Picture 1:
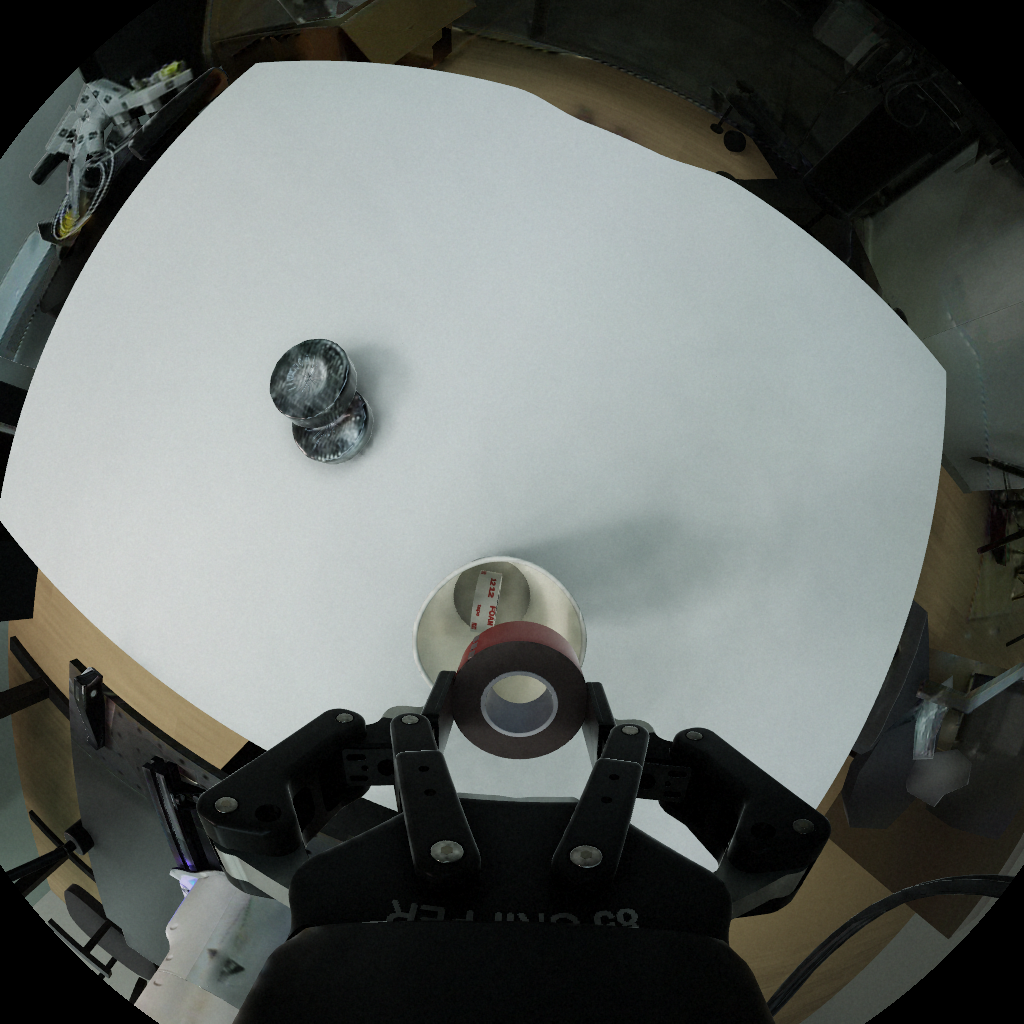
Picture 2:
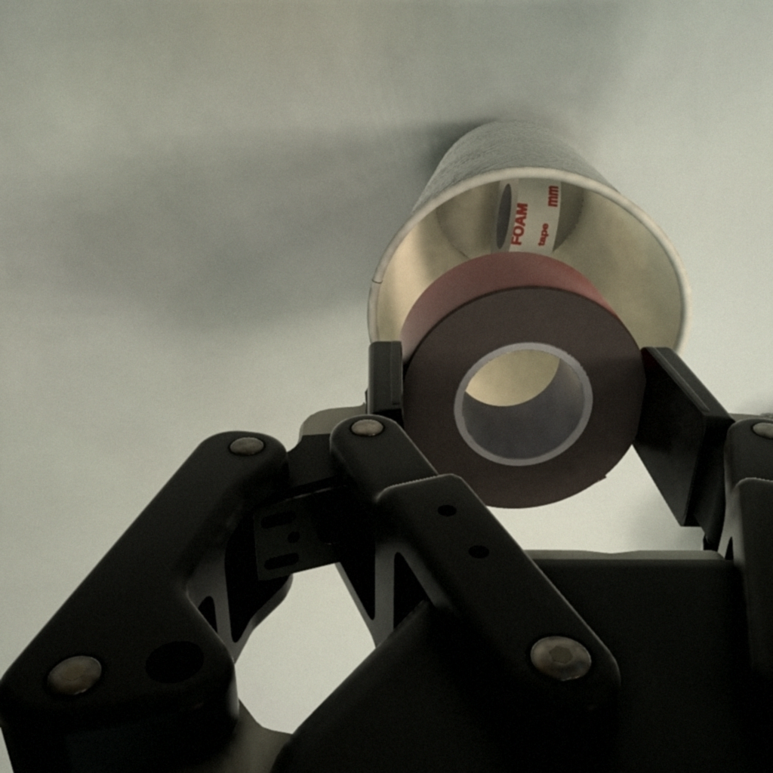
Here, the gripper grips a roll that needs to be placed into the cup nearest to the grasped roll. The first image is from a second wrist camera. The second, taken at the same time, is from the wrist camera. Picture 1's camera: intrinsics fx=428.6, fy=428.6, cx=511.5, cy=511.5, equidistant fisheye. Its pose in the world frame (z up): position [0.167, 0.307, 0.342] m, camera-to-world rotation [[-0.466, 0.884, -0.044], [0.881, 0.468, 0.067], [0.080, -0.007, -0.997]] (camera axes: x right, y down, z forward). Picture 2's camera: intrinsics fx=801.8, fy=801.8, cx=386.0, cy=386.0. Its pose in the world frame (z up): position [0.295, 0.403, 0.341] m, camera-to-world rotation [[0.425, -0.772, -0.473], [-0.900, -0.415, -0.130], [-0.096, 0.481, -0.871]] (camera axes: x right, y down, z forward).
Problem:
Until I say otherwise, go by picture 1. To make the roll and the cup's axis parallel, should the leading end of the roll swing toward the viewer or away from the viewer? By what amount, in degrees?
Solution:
away, 2 deg
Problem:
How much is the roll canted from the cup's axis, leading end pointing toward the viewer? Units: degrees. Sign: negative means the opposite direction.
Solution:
2
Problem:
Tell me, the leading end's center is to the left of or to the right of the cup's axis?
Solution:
right
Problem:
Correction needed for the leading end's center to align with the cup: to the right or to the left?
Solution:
left
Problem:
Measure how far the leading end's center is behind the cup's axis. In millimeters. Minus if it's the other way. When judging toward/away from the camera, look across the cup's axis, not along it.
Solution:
6.9
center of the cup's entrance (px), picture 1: (500, 643)
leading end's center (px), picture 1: (519, 677)
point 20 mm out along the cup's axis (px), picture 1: (502, 656)
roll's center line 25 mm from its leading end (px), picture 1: (518, 704)
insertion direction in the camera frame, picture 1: [-0.08, 0.01, 1.00]
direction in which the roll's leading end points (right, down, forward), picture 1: [0.02, -0.05, 1.00]
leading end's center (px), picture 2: (507, 359)
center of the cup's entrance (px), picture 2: (525, 325)
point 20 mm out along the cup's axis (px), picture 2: (529, 358)
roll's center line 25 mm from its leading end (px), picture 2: (523, 406)
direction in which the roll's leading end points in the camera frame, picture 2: [0.00, -0.43, 0.90]
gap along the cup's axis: 31.9 mm
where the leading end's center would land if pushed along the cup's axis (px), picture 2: (503, 306)
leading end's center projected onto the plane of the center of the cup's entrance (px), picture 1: (513, 654)
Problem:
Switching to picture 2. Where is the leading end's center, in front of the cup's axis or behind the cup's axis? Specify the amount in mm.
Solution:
in front, 6.5 mm
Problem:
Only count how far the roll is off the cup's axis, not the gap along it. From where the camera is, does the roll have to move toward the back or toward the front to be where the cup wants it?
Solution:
back
